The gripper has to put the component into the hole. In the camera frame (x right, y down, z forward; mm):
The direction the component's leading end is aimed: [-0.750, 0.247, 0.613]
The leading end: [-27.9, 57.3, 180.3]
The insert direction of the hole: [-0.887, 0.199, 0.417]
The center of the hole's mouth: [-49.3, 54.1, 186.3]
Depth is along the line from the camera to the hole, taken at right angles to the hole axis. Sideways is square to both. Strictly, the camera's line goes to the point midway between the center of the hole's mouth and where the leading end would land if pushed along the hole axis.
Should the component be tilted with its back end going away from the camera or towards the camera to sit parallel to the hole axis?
Away
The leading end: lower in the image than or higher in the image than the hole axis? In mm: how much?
Lower, 6.6 mm
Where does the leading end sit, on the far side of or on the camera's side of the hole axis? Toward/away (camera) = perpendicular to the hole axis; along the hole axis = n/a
Far side
